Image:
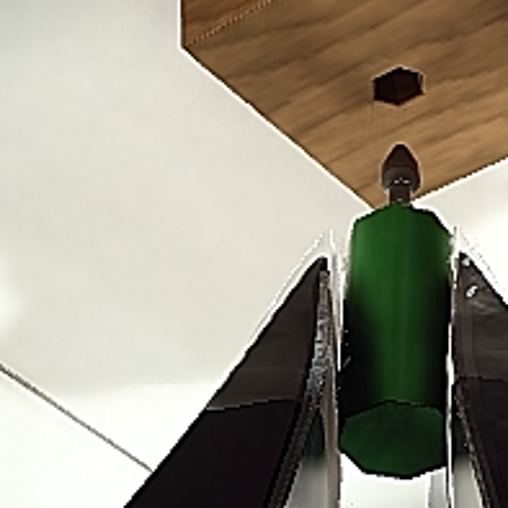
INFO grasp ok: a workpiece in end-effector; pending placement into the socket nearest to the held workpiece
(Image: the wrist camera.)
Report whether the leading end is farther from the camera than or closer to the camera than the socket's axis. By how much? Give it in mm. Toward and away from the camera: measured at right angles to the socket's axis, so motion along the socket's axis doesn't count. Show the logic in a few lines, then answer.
Leading end at (400, 148), socket at (398, 88)
Gap along the axis ≈ 6.1 mm
Pushed straight in, it lands at (393, 109)
Its miss has a component of 19.8 px farther from the camera
Scale that way ≈ 5.2 px/mm
Offset = 19.8 / 5.2 = 3.8 mm
Answer: farther, 3.8 mm

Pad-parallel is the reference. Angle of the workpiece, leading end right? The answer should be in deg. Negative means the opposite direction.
0

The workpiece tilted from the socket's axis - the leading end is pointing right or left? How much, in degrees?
right, 6 deg

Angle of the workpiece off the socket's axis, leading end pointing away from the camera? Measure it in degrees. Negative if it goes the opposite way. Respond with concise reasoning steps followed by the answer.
If it were straight, the workpiece would be seen about 53° from end-on
It's seen about 39° from end-on
Its back end leans 53 - 39 = 14° closer to the camera, so its leading end points farther from the camera
Answer: +14
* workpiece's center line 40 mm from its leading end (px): (398, 424)
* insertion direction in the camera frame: [-0.13, -0.73, 0.67]
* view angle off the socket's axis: 50 deg
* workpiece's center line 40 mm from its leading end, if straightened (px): (455, 472)
